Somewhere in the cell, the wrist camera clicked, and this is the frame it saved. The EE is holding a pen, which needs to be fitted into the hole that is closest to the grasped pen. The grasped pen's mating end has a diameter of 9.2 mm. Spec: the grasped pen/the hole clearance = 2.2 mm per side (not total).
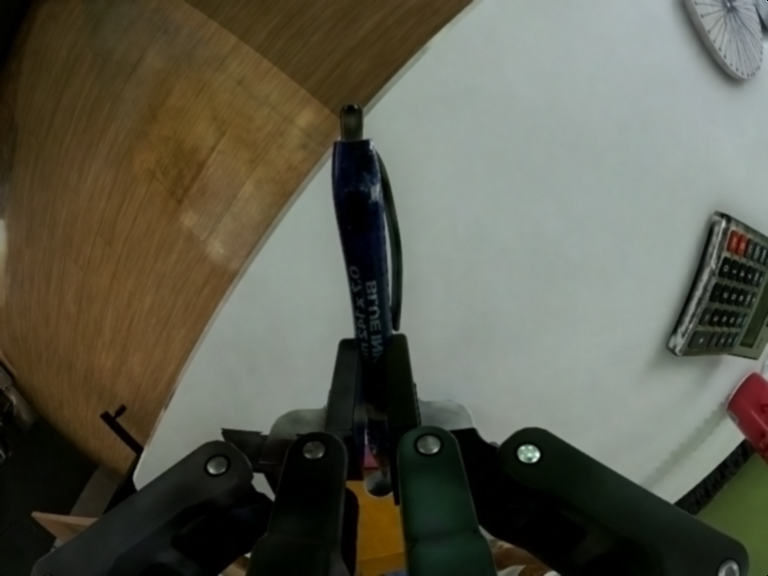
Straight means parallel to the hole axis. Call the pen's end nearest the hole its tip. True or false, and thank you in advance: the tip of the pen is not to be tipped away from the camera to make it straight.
True
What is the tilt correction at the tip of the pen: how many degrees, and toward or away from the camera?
4° toward the camera
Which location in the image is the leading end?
[386, 476]
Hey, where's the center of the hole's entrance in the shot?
[380, 484]
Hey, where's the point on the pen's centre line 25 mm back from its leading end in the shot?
[383, 448]
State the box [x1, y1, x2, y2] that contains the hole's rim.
[365, 472, 394, 496]
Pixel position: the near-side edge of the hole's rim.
[381, 496]
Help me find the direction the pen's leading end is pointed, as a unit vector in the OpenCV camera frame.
[0.05, 0.87, 0.49]
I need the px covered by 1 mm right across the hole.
2.2
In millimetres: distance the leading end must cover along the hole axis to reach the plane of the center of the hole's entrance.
4.6 mm
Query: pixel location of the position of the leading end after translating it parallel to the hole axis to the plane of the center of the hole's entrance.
[386, 481]
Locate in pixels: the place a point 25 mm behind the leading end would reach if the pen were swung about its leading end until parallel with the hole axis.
[383, 444]
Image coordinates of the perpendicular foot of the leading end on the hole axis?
[379, 479]
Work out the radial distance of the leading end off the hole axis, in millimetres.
3.6
